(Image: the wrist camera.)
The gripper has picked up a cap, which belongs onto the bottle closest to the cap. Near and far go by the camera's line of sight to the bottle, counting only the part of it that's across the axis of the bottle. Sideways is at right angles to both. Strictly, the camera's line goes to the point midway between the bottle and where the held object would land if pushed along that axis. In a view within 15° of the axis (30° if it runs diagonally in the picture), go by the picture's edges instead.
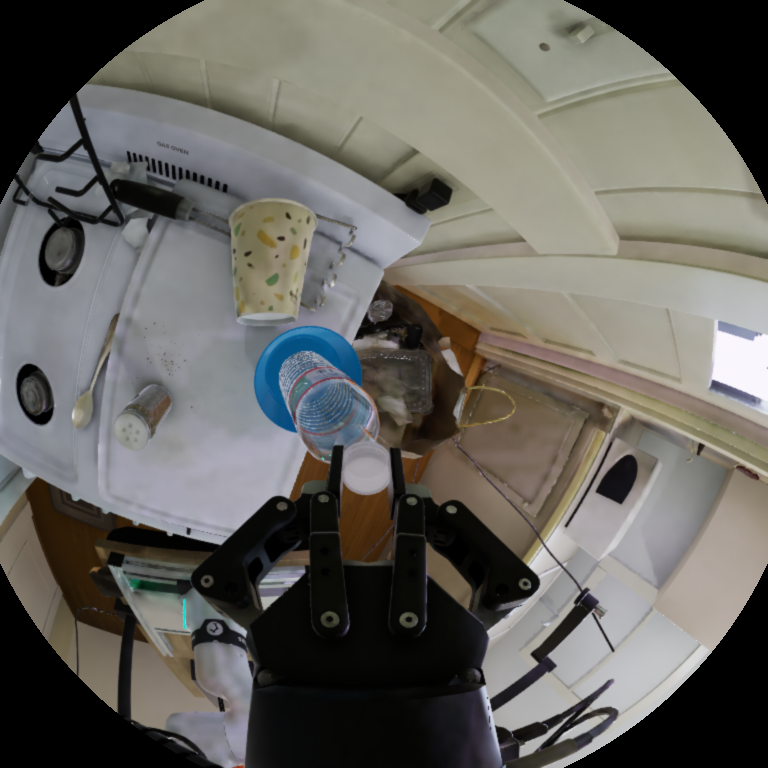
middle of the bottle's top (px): (360, 453)
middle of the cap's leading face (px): (366, 461)
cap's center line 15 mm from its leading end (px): (366, 477)
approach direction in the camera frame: [-0.41, -0.27, 0.87]
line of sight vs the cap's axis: 34°
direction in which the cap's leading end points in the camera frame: [-0.07, -0.32, 0.95]
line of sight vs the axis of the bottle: 36°
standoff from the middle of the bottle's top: 9.1 mm
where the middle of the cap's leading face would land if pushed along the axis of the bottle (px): (360, 454)
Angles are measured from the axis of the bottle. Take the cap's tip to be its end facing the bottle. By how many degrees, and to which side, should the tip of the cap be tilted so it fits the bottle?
18° to the left
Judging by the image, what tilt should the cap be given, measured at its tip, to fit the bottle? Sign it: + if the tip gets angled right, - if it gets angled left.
-18°
